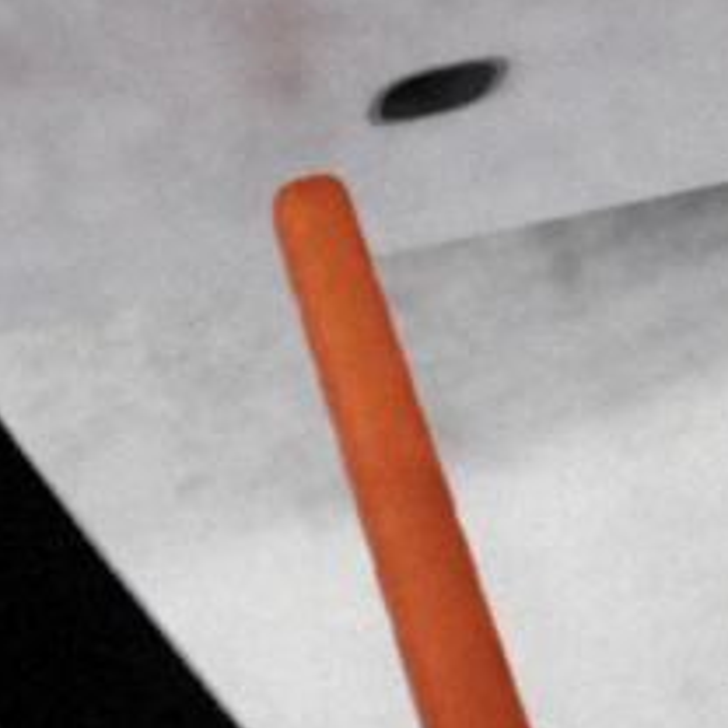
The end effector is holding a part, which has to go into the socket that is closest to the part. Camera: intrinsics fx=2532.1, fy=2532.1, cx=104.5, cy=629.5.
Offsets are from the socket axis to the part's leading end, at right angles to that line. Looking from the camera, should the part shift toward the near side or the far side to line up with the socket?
Far side

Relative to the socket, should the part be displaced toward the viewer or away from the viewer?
Away from the viewer

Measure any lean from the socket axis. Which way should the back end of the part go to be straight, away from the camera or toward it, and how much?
Away from the camera, 7 degrees.

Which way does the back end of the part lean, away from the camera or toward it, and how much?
Toward the camera, 7 degrees.

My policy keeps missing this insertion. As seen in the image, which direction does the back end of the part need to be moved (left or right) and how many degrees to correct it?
Left, 3 degrees

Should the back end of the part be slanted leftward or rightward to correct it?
It should be slanted leftward.

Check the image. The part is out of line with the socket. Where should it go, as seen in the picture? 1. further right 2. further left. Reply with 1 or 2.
1

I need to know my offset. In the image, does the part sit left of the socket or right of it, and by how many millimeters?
Left of it, 9.3 mm

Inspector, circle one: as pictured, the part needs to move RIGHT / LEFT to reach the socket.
Right
